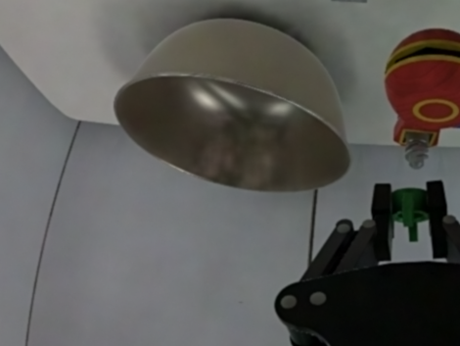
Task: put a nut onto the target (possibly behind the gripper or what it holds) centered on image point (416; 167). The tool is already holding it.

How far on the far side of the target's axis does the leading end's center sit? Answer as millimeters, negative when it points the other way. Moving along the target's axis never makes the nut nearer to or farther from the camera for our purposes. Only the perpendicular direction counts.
0.0
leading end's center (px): [410, 194]
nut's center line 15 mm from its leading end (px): [410, 226]
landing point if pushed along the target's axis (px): [410, 167]
